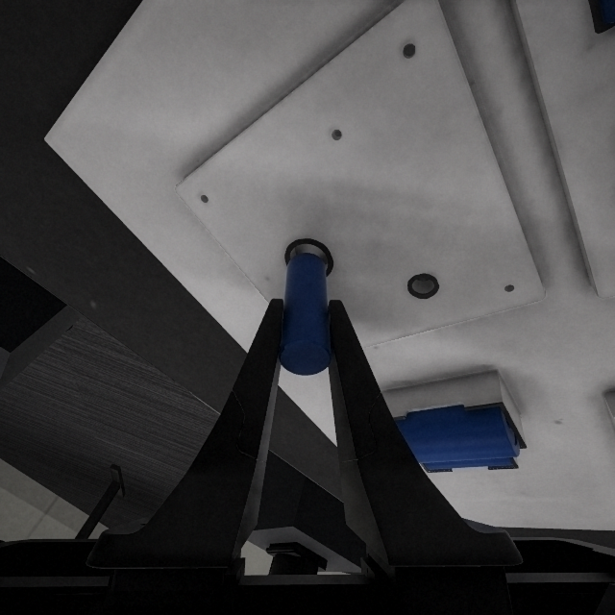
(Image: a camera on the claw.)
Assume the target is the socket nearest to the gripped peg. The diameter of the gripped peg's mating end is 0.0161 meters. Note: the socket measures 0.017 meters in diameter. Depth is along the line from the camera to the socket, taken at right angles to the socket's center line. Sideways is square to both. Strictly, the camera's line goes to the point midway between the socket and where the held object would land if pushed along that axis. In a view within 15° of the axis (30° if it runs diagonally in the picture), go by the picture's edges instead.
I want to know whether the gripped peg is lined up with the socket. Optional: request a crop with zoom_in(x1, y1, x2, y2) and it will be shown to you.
zoom_in(210, 200, 410, 400)
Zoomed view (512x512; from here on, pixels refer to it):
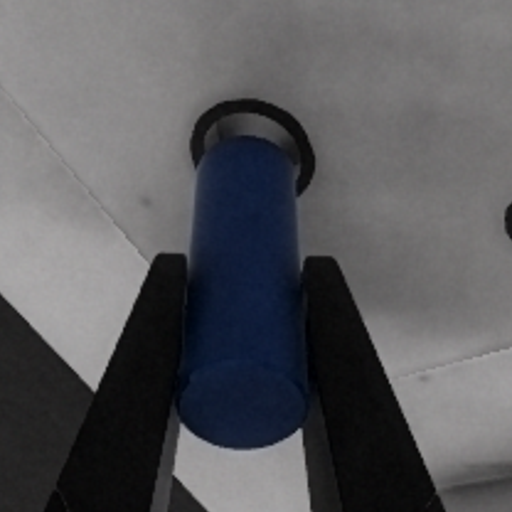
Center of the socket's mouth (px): x=251, y=157
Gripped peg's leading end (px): x=245, y=176
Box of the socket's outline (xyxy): [203, 112, 300, 198]
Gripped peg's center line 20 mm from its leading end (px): x=245, y=254
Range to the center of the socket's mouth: 15.5 cm
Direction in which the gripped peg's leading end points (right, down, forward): [0.00, -0.64, 0.77]
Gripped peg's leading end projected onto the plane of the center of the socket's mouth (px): x=258, y=149
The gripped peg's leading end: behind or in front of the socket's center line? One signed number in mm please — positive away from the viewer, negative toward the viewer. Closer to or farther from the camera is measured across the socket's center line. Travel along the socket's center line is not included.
-2.0
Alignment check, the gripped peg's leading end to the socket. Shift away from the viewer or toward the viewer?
Away
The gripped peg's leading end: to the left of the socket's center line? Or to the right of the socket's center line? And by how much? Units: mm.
Right, 0.5 mm
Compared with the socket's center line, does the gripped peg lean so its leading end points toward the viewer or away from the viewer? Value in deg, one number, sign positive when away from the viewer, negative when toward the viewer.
6
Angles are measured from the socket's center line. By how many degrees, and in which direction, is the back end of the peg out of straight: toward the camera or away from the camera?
6°, toward the camera
